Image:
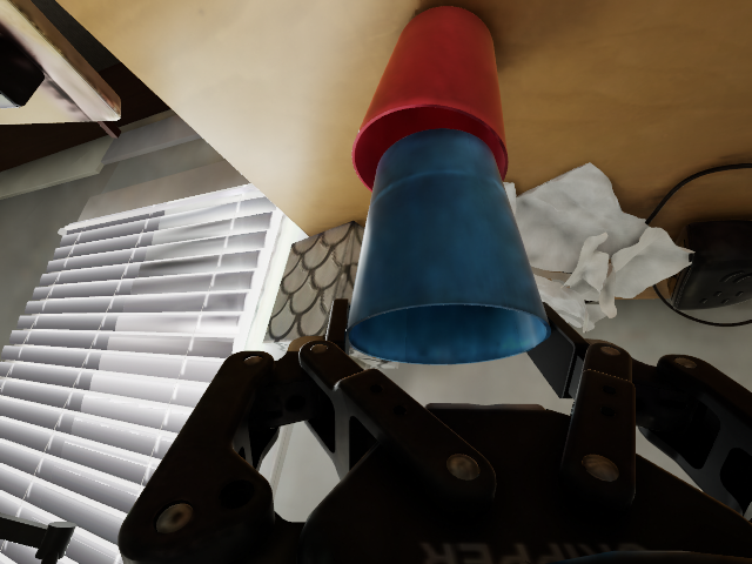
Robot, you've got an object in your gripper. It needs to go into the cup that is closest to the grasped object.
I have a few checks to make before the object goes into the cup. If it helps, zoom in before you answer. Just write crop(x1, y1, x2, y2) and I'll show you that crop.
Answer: crop(280, 0, 630, 350)
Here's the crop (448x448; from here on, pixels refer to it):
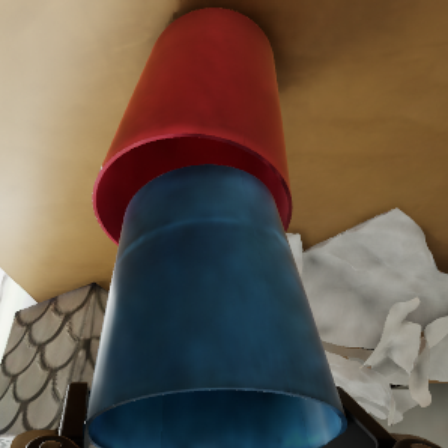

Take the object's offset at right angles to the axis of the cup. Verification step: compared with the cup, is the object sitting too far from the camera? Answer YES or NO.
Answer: NO

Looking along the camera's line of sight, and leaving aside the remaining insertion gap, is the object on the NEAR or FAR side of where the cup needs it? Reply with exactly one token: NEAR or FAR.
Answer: NEAR

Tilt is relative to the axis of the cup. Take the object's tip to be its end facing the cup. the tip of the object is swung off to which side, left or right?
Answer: left

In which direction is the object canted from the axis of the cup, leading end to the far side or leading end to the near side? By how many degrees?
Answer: far side, 2 degrees

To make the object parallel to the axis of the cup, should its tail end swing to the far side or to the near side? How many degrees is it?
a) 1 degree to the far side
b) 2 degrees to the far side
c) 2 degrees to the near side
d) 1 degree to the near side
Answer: b
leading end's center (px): (198, 222)
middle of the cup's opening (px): (188, 215)
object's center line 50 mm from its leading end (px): (204, 339)
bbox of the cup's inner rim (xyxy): [96, 137, 288, 271]
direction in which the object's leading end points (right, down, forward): [0.02, -0.90, 0.44]
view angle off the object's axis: 49 degrees
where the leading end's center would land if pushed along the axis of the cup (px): (200, 210)
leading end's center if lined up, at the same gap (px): (186, 227)
